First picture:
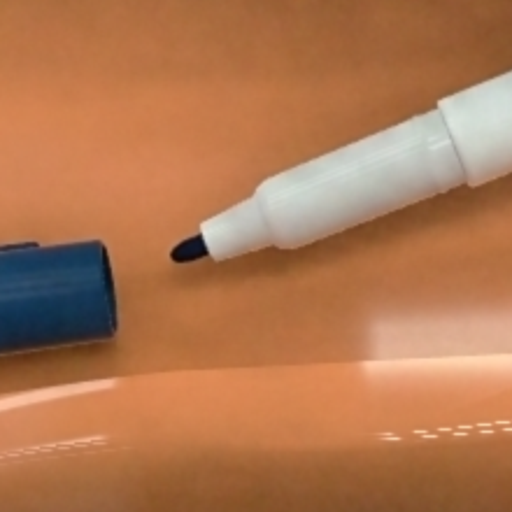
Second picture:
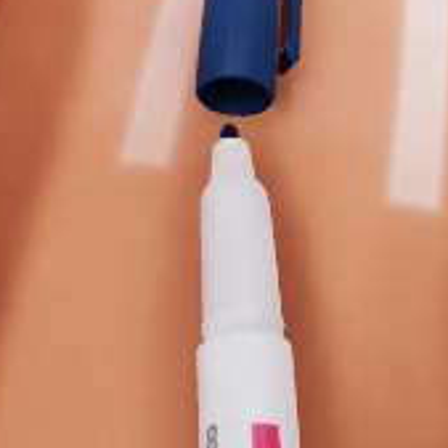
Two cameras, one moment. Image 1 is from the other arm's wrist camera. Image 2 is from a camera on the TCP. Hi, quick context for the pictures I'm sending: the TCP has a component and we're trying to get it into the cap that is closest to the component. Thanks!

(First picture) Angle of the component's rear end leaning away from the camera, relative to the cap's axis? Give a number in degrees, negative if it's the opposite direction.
-7
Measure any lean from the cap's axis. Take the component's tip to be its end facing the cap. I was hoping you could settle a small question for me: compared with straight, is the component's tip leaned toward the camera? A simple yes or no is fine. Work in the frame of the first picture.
No
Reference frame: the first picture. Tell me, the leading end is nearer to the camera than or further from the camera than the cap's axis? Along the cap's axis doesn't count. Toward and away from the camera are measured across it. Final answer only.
Nearer
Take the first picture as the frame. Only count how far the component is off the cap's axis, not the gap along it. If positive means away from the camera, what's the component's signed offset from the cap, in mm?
-4.0 mm
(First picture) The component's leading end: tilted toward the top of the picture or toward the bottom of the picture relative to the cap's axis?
Down
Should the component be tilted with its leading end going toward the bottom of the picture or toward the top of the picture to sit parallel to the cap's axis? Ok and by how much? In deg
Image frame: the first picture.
Up, 14°
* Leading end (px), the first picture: (170, 257)
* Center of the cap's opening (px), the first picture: (109, 289)
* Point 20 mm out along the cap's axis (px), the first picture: (291, 265)
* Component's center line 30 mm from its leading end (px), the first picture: (431, 153)
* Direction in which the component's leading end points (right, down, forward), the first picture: [-0.93, 0.36, 0.08]
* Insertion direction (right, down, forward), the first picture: [-0.99, 0.13, -0.05]
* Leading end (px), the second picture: (228, 124)
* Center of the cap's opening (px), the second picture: (234, 97)
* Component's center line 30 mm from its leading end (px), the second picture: (243, 329)
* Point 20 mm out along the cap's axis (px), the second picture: (222, 229)
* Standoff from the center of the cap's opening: 7.3 mm
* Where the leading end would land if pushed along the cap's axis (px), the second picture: (232, 78)
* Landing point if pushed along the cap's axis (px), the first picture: (102, 266)
